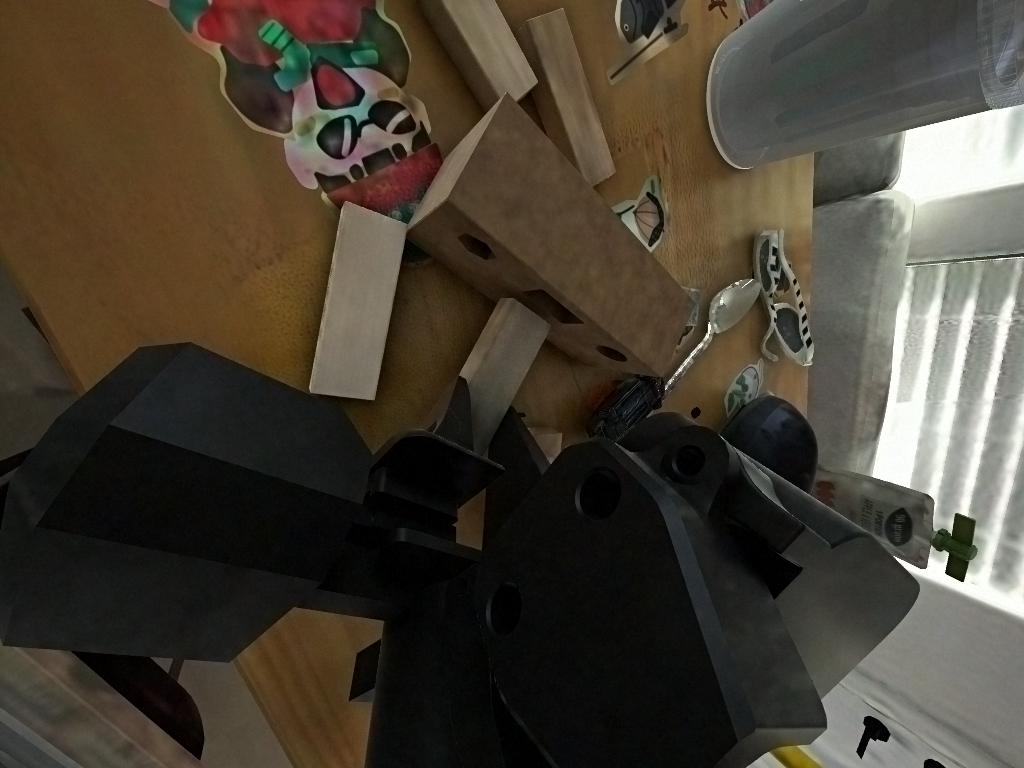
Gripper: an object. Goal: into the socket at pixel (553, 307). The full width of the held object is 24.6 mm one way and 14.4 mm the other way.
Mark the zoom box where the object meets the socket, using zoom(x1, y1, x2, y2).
zoom(420, 270, 610, 460)
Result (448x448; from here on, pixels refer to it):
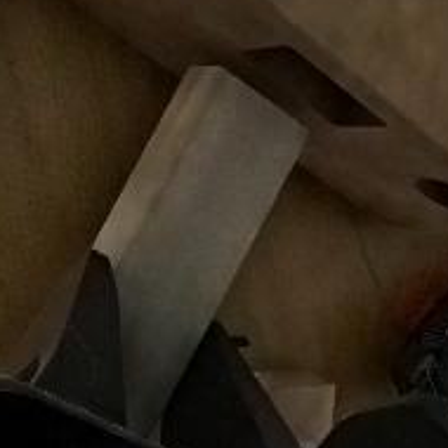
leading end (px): (250, 98)
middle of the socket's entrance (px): (313, 88)
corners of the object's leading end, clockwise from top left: (187, 66), (220, 65), (313, 132), (275, 128)
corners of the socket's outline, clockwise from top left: (237, 51), (288, 44), (390, 127), (334, 126)
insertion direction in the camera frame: [0.45, -0.89, 0.11]
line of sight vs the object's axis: 76°
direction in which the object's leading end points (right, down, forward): [0.47, -0.88, 0.05]
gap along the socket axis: 3 mm
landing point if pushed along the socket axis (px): (257, 85)
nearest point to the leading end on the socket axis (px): (306, 103)
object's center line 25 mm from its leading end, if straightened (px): (194, 208)
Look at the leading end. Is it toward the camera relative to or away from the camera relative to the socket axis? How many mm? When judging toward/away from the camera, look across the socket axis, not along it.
away, 13 mm
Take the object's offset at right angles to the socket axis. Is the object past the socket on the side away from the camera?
Yes
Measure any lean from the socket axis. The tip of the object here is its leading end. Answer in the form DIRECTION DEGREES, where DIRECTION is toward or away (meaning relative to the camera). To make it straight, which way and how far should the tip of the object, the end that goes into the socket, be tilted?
away 3
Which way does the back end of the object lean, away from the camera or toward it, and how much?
Away from the camera, 3 degrees.
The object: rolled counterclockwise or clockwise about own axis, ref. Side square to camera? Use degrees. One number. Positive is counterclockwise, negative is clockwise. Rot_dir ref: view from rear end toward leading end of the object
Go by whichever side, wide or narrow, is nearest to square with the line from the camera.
-26
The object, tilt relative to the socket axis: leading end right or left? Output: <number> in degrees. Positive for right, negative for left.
+1
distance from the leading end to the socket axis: 17 mm
